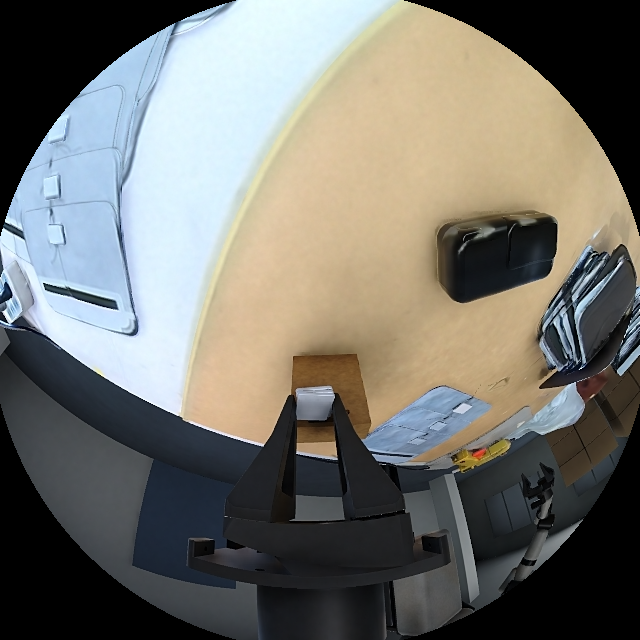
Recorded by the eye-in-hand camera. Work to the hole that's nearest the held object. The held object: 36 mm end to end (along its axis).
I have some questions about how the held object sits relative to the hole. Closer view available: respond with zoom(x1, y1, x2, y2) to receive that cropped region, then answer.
zoom(240, 330, 360, 450)
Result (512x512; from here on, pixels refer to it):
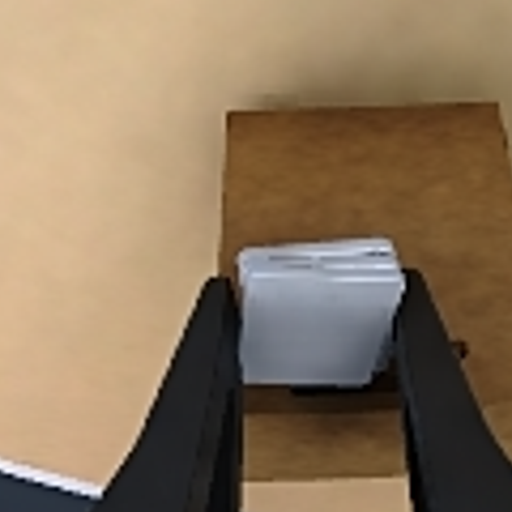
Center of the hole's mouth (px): [380, 368]
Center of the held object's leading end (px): [321, 371]
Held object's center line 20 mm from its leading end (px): [320, 312]
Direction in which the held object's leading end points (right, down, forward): [-0.01, 0.76, 0.65]
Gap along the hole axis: 0.1 mm
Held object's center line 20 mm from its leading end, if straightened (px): [318, 304]
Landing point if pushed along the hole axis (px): [321, 371]

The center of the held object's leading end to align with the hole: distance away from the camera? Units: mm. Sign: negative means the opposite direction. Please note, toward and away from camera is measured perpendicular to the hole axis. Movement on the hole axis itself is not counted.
0.7

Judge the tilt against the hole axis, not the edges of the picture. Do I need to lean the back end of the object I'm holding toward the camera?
No.

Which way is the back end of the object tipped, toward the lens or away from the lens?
Toward the lens
